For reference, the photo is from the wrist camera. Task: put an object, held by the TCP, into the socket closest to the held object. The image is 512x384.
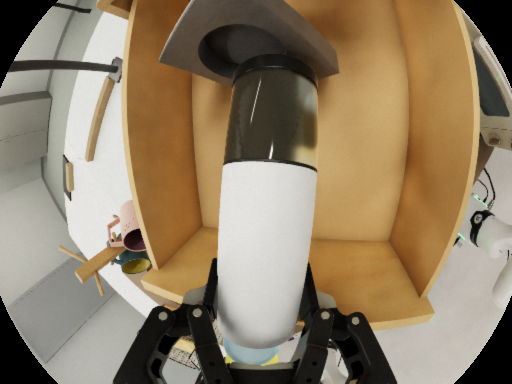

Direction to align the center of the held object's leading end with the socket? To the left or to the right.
Left
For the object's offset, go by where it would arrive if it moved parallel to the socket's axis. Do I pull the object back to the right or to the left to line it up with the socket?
left
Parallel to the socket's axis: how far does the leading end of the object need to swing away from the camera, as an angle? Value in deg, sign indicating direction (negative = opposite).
0
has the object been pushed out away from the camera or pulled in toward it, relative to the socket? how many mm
pushed out away from the camera, 12 mm
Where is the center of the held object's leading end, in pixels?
[275, 80]
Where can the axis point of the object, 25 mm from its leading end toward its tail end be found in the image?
[273, 109]
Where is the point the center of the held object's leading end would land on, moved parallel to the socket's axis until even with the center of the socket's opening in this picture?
[276, 70]
